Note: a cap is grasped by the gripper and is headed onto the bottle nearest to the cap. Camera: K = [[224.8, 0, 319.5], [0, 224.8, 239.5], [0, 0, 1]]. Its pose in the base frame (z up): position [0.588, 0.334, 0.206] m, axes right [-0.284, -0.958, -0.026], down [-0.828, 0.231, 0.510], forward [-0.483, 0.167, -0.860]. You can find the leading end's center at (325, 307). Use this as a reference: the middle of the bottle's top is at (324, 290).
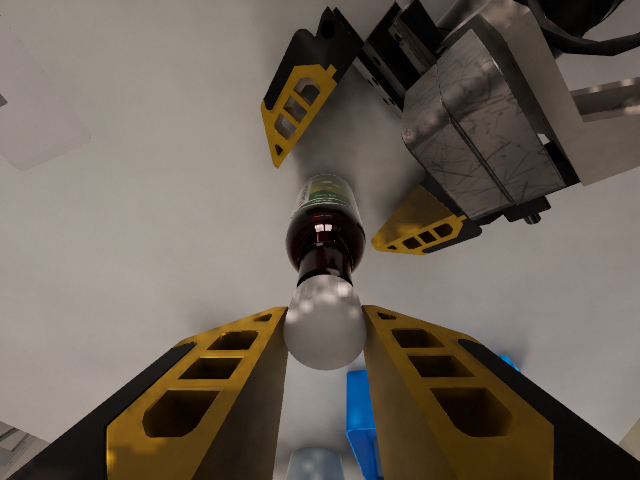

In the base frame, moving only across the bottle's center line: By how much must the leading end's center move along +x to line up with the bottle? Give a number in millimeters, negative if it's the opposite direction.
+3

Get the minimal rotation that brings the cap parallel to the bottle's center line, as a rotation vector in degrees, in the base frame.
[-5, -18, 0]

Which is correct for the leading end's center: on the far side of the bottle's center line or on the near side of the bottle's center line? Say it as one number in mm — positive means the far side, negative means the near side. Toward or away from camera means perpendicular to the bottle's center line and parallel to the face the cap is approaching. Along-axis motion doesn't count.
+3

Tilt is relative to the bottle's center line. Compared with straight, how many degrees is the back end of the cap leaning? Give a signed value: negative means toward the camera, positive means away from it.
-19°

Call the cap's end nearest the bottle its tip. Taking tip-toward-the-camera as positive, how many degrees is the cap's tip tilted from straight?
-19 degrees

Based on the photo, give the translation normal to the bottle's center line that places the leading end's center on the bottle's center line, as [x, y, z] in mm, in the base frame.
[2.7, -0.4, 0.0]

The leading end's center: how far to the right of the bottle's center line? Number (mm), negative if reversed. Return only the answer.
0
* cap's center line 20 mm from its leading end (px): (324, 336)
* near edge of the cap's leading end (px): (325, 274)
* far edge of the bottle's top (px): (324, 310)
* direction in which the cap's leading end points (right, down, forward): [0.04, -0.21, 0.98]
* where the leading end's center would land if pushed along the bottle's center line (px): (325, 295)
